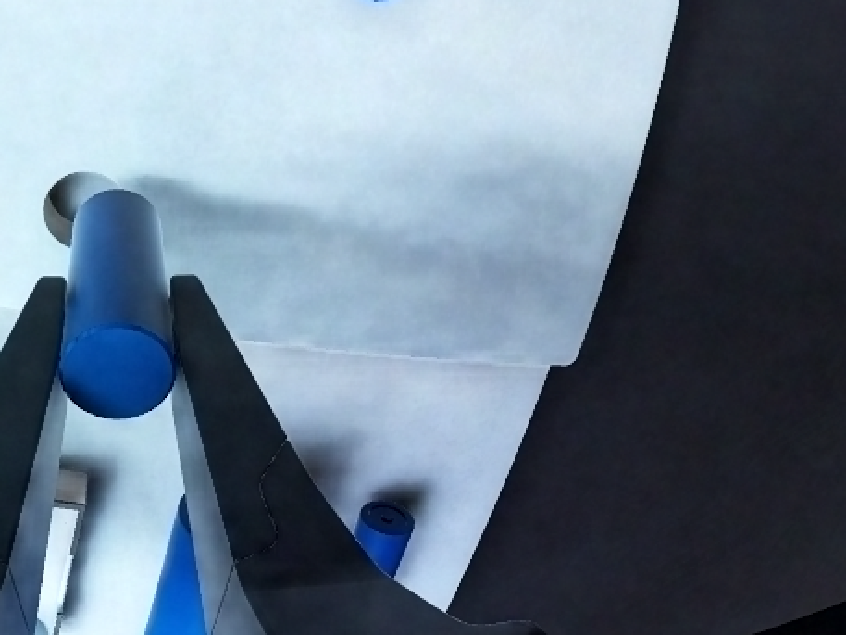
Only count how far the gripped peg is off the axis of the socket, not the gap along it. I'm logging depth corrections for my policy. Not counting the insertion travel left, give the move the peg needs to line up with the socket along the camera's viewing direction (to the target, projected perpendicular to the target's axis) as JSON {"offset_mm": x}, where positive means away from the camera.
{"offset_mm": 2.1}
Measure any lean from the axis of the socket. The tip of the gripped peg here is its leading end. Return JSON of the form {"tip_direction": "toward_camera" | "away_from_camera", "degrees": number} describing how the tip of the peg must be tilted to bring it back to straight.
{"tip_direction": "away_from_camera", "degrees": 2}
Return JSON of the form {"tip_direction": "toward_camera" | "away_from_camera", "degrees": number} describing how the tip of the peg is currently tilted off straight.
{"tip_direction": "toward_camera", "degrees": 2}
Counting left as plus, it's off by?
-6.0 mm
